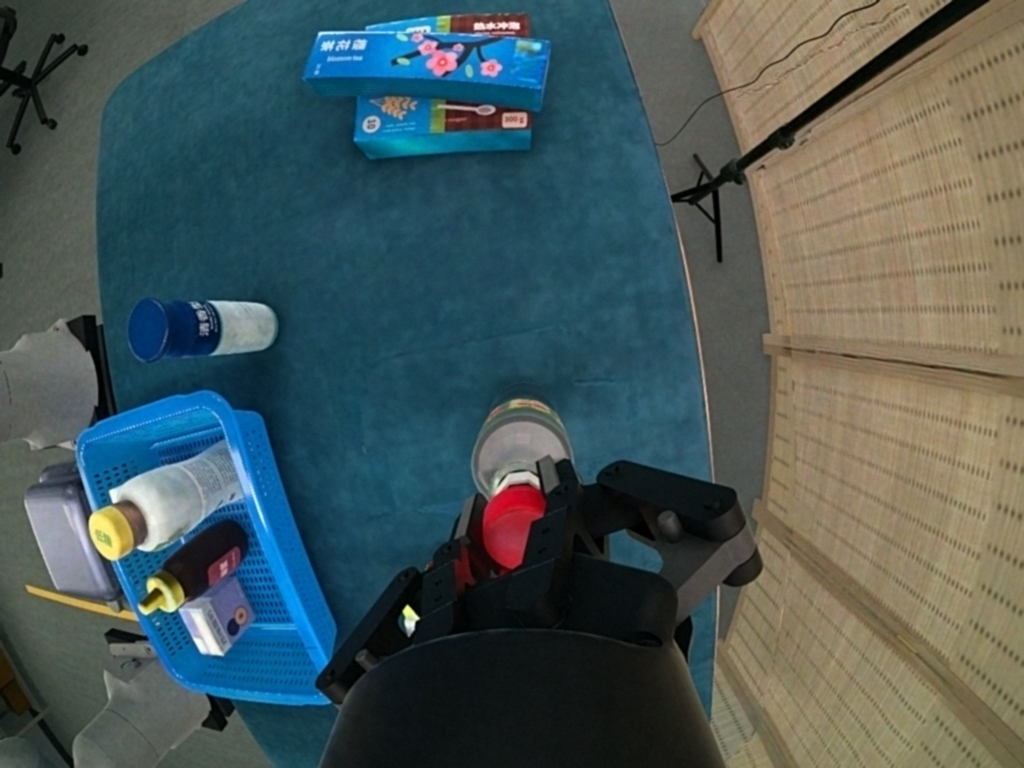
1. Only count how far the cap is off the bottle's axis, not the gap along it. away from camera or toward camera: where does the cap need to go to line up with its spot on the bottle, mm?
away from camera, 5 mm
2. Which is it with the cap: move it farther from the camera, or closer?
Move it farther from the camera, 5 mm.
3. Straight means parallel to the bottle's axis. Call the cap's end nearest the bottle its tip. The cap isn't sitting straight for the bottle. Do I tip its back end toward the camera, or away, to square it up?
Toward
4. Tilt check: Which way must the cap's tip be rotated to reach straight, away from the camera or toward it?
The tip must be rotated 6° away from the camera.
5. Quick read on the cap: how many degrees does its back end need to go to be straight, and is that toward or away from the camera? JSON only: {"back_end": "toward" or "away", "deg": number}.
{"back_end": "toward", "deg": 6}
